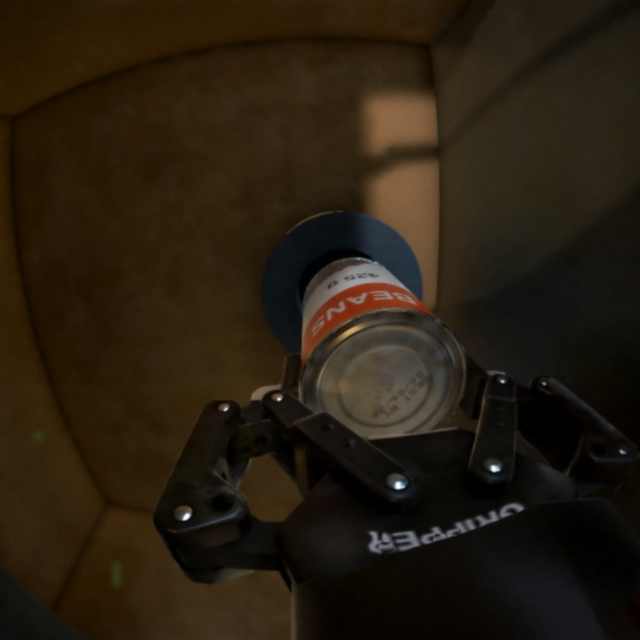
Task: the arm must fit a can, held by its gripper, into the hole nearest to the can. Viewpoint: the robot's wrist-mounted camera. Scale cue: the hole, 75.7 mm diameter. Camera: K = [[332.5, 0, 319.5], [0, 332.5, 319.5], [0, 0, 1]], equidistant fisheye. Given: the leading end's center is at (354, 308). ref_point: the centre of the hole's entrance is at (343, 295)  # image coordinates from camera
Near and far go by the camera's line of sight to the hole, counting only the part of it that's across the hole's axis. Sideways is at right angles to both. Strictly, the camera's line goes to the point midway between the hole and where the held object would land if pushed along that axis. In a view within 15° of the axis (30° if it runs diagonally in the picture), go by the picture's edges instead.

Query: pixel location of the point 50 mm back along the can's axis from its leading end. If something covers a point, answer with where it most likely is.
(365, 335)
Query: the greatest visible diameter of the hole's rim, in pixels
93 px
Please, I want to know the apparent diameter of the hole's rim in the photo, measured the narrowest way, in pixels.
90 px
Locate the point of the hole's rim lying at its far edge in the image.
(360, 335)
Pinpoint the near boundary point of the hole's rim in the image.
(325, 252)
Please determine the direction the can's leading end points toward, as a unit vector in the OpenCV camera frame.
[-0.03, -0.35, 0.94]
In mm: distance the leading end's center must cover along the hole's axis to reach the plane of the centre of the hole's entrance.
Unclear at this size: about 15 to 43 mm. A closer look would settle it.
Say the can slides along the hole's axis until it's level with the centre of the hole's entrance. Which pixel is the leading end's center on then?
(349, 298)
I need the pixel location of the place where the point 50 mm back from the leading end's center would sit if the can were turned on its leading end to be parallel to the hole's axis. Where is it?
(365, 333)
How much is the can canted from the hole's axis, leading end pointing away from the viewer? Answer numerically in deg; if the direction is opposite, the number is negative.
-1.5
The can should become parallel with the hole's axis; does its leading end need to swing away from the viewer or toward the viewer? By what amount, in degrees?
Away, 1.5°
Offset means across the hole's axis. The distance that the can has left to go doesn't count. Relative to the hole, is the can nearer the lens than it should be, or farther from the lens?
Farther
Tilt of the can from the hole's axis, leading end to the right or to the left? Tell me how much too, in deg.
Right, 0.6°
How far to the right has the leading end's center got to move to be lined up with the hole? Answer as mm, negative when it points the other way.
-3
